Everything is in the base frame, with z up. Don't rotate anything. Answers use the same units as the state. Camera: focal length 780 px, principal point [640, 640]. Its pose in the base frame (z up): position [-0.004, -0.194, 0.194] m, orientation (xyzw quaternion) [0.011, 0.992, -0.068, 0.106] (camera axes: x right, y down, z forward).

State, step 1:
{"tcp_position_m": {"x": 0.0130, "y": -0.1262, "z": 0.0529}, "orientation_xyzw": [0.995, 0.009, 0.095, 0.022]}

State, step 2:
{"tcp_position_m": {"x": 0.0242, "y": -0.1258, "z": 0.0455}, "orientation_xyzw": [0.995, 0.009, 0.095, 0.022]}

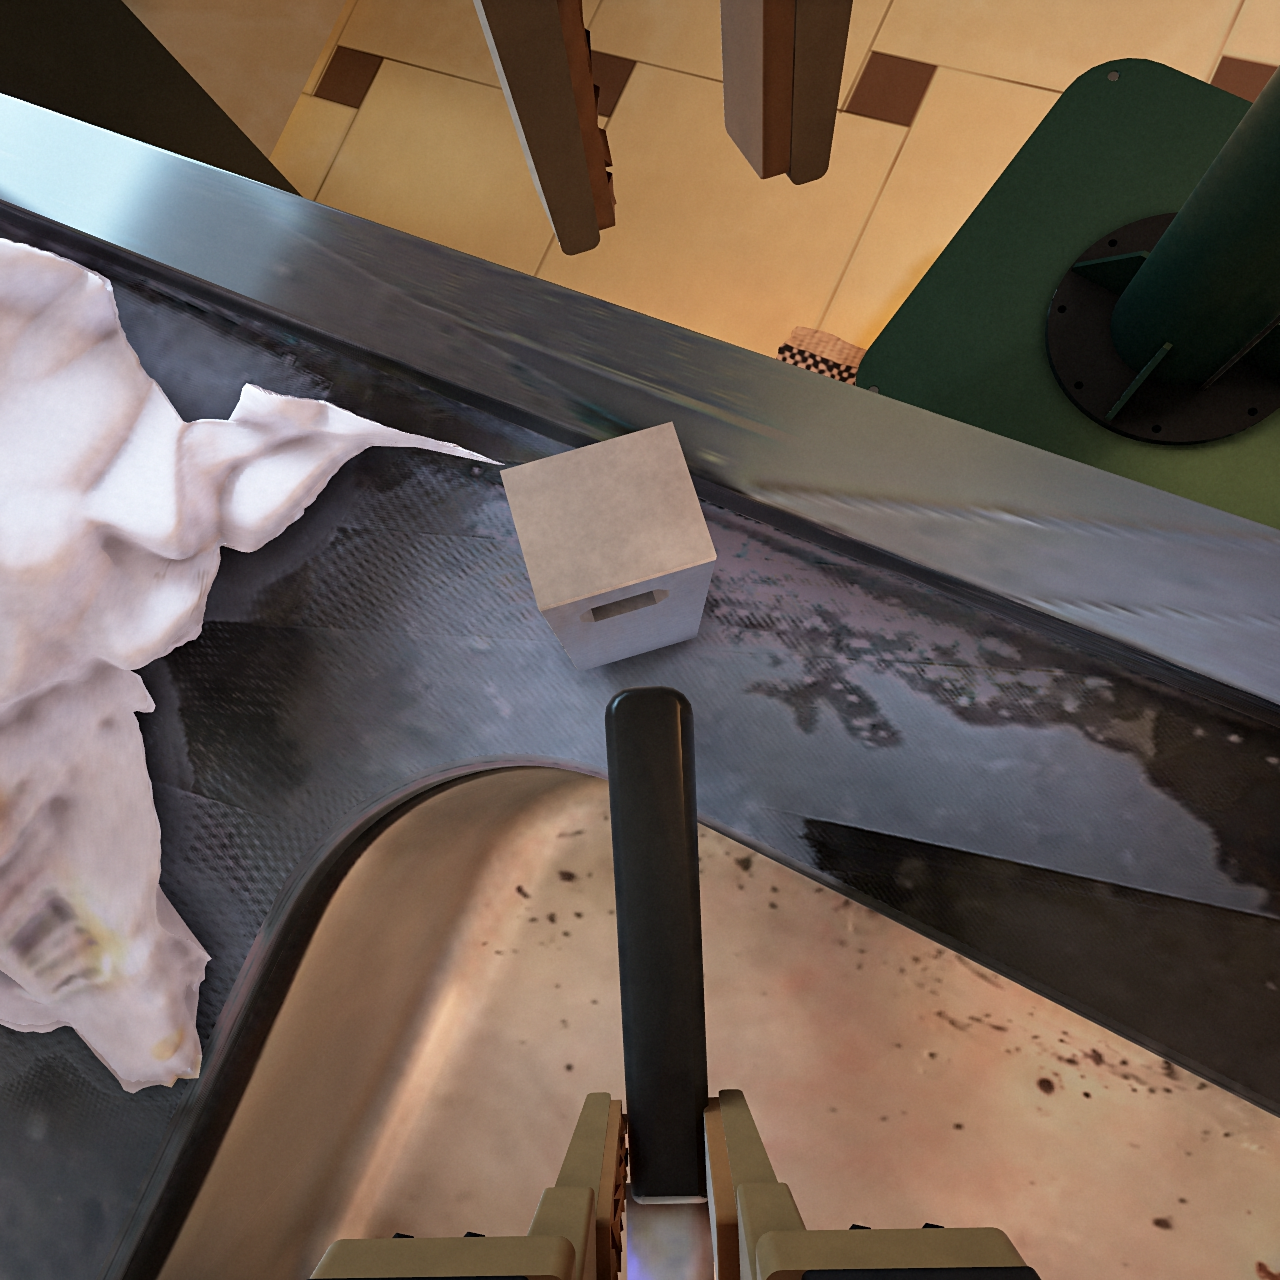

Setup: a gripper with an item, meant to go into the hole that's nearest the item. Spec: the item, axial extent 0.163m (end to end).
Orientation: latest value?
[0.995, 0.009, 0.095, 0.022]
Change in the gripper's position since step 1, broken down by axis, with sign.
{"x": 0.0112, "y": 0.0004, "z": -0.0074}
